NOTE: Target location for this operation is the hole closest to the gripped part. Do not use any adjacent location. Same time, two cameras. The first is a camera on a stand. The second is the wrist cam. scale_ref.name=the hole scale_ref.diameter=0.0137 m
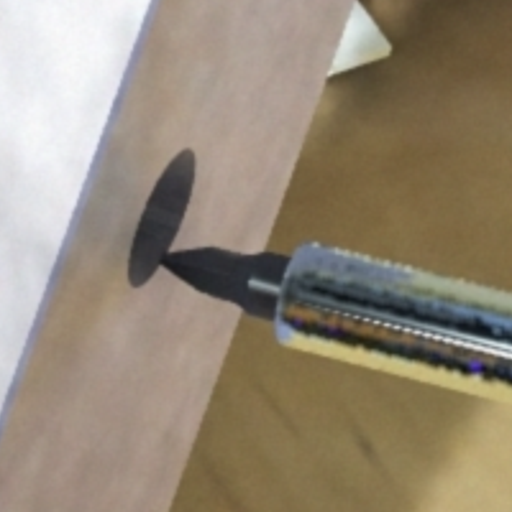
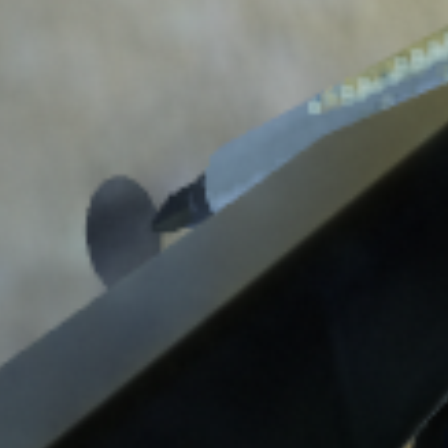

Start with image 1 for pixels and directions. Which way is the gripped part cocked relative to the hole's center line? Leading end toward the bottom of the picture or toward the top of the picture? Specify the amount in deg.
down, 8 deg
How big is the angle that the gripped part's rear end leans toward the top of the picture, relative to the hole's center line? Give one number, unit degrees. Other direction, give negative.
8
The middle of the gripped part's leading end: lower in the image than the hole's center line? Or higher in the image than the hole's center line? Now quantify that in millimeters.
lower, 3 mm
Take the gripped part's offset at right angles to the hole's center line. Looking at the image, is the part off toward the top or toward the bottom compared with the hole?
It's off toward the bottom of the image.
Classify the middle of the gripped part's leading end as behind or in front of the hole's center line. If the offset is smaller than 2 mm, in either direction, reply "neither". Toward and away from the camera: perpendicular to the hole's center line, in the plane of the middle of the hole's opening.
neither
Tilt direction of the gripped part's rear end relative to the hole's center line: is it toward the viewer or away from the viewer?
toward
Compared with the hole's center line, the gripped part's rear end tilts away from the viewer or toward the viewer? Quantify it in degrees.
toward, 3 deg
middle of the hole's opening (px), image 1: [162, 218]
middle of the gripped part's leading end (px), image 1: [161, 259]
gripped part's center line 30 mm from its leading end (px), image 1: [478, 338]
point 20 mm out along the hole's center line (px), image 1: [362, 298]
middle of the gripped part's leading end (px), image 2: [153, 227]
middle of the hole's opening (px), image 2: [125, 235]
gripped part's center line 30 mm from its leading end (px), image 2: [341, 128]
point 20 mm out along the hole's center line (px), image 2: [263, 158]
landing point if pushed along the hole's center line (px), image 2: [144, 232]
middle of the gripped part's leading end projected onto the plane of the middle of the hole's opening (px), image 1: [147, 253]
